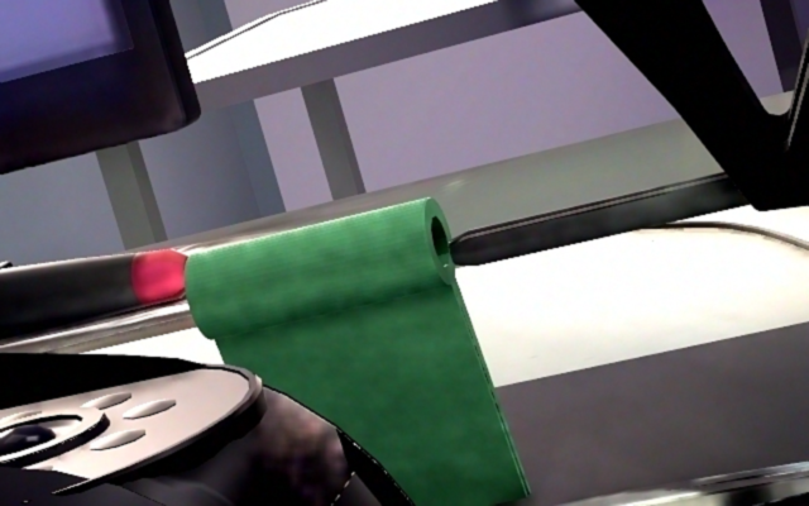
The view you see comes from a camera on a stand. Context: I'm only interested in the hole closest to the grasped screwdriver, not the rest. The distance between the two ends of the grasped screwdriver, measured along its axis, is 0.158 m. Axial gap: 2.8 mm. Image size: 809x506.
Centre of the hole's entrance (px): [440, 241]
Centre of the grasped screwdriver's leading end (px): [453, 252]
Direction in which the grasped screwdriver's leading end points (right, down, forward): [-0.93, 0.21, 0.29]
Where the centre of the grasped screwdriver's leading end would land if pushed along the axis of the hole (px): [441, 255]
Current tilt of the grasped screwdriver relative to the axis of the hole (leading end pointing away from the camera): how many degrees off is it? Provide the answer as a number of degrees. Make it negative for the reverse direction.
0
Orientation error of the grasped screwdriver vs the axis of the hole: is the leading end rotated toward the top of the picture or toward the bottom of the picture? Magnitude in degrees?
0°
